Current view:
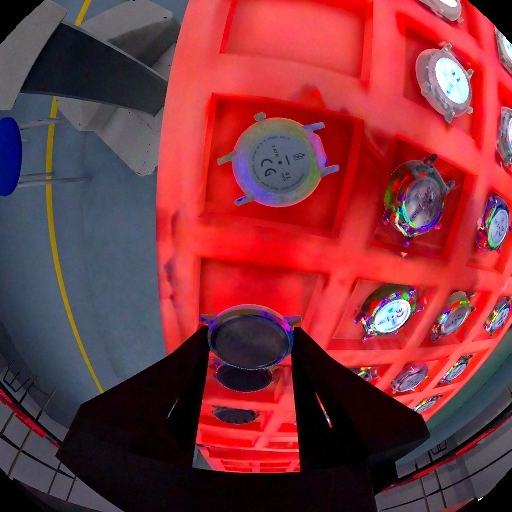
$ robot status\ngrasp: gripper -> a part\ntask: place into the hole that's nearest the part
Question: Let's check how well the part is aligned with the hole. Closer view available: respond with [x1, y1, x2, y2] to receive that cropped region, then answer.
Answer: [60, 210, 320, 470]
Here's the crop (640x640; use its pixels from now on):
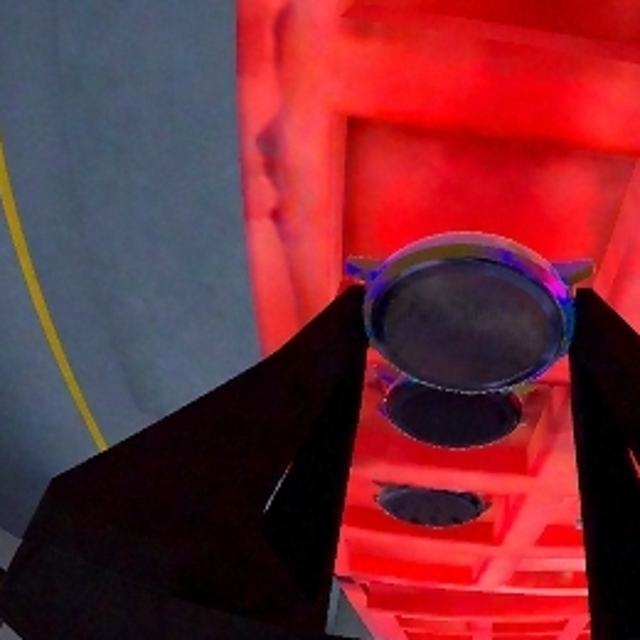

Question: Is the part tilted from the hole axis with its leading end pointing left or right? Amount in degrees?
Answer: 0°

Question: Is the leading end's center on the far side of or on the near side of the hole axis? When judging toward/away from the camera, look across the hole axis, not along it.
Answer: Far side

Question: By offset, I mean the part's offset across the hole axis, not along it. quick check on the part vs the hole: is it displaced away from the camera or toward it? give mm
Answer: away from the camera, 4.4 mm

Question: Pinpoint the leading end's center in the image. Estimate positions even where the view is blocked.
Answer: (470, 297)

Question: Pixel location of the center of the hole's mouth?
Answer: (477, 245)

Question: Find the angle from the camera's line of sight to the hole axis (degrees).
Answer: 39°

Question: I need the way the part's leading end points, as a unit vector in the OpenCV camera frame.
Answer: [0.03, -0.40, 0.91]

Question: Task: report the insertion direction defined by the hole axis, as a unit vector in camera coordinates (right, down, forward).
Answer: [0.03, -0.42, 0.91]

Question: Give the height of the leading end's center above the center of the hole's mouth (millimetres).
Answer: 12.5 mm

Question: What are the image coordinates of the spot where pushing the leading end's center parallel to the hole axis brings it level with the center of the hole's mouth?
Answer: (472, 260)

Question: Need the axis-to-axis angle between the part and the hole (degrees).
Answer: 1°
